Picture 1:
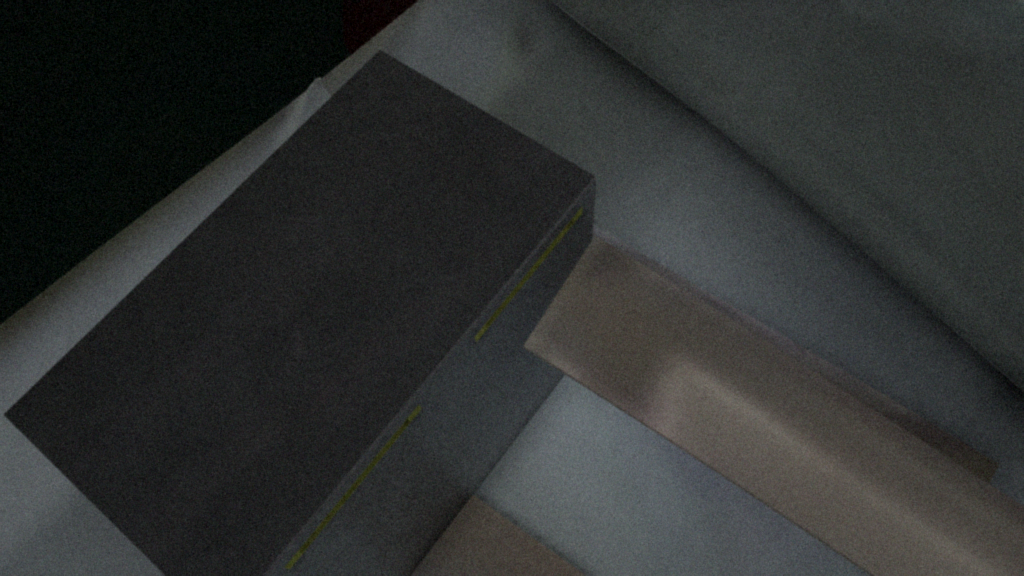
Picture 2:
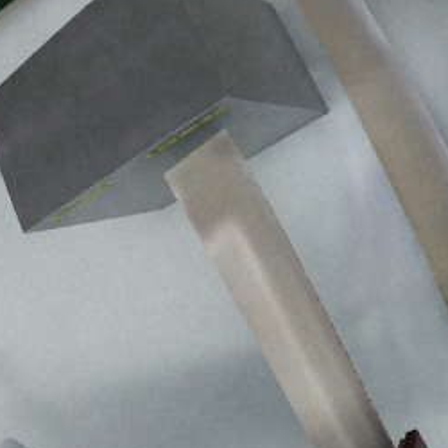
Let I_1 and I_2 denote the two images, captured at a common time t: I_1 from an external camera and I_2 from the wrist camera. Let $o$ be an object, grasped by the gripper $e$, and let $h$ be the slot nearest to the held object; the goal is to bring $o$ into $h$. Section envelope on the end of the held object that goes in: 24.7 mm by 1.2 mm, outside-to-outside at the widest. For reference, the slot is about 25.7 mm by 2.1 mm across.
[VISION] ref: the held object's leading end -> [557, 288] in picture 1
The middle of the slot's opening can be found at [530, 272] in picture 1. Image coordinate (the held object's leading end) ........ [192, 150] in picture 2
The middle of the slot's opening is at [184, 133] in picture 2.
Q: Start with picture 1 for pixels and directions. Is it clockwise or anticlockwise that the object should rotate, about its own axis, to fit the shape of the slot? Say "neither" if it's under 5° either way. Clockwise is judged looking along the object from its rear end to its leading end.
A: neither
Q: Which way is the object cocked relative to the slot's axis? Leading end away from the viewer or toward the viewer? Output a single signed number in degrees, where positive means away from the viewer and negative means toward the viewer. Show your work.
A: If it were straight, the object would be seen about 75° from end-on
It's seen about 80° from end-on
Its rear end leans 80 - 75 = 5° away from the viewer, so its leading end points toward the viewer
Final answer: -5
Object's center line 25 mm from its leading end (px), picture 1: [682, 365]
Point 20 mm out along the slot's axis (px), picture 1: [625, 334]
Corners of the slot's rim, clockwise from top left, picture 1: [573, 218], [573, 223], [486, 328], [485, 324]
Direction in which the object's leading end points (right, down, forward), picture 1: [-0.82, -0.52, 0.22]
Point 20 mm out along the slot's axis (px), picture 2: [212, 195]
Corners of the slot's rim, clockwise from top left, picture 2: [150, 154], [216, 111], [219, 111], [154, 153]
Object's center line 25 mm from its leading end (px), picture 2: [235, 225]
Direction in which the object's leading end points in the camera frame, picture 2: [-0.49, -0.86, 0.13]
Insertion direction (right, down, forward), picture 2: [-0.41, -0.89, 0.17]
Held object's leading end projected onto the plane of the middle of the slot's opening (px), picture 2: [185, 132]
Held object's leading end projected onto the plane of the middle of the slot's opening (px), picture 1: [531, 271]
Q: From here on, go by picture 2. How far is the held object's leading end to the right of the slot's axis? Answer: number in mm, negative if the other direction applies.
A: 0.3
